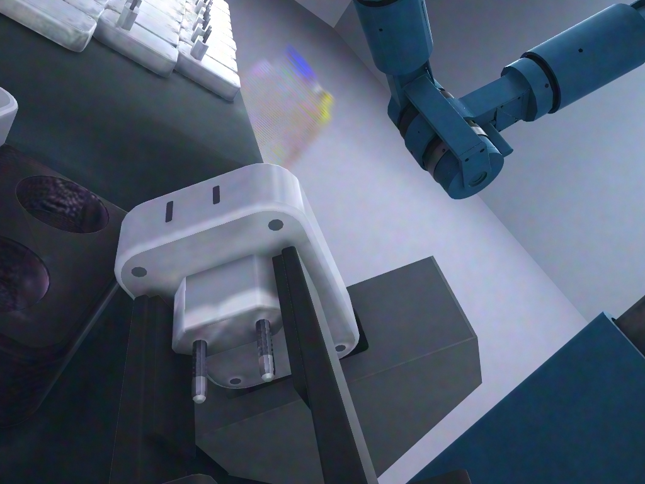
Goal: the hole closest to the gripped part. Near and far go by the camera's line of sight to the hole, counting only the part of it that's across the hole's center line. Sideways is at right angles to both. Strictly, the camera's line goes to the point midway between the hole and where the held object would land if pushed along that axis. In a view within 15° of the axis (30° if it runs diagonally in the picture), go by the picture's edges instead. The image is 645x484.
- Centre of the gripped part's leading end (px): [291, 352]
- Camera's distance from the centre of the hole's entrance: 21.6 cm
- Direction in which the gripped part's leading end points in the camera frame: [0.29, 0.65, 0.70]
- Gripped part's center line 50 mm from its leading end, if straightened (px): [245, 277]
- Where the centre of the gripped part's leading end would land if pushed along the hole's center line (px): [293, 355]

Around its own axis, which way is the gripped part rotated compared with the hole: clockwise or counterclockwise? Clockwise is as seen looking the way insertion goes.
Clockwise

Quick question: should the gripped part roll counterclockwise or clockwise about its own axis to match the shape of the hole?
Counterclockwise

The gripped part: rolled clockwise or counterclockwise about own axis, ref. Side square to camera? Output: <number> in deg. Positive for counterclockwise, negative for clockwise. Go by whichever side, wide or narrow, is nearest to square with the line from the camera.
-21

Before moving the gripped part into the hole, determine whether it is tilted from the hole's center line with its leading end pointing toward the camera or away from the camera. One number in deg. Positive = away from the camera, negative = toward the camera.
-1

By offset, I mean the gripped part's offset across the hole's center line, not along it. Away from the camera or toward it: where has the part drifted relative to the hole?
Toward it

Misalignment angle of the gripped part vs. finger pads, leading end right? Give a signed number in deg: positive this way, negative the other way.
1
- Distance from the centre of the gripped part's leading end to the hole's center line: 2 mm
